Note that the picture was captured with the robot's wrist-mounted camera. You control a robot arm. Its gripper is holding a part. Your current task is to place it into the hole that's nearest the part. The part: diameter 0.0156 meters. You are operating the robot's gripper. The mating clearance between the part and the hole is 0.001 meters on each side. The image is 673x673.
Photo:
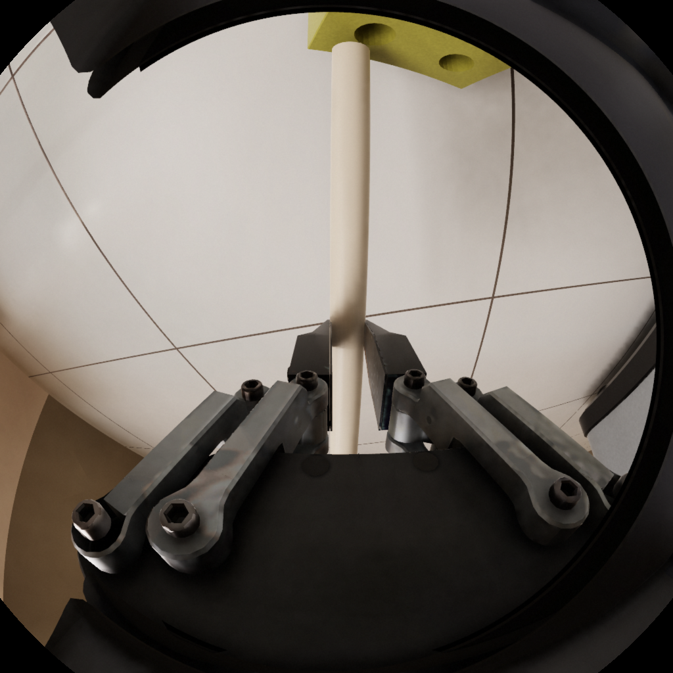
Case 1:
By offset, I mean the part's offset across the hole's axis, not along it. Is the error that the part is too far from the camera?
Yes
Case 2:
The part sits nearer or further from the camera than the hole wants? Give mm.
Further, 1.4 mm.
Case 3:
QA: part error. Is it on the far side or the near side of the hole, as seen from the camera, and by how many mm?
Far side, 1.4 mm
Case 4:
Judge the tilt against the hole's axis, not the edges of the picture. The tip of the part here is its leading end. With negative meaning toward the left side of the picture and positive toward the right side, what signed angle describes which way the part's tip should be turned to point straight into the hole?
-2°
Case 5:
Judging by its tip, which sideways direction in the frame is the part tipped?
Right
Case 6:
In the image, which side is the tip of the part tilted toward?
Right
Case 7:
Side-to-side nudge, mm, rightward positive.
10.5 mm
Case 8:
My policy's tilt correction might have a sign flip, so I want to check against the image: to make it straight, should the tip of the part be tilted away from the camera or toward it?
The tip should be tilted away from the camera.
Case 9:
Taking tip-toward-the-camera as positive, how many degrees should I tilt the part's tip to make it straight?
-4 degrees
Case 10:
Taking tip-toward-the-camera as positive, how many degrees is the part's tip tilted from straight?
4 degrees
